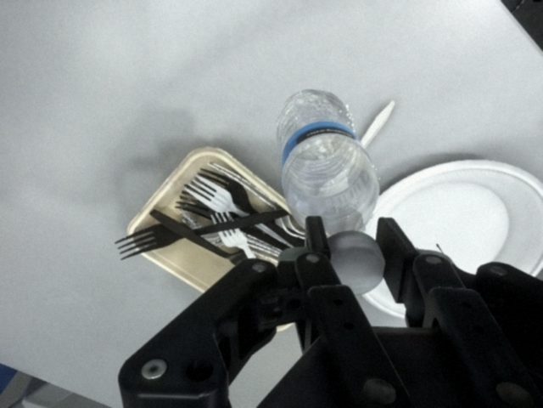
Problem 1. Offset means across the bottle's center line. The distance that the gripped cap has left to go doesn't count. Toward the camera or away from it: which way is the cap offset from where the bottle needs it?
Toward
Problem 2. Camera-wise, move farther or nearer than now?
Farther
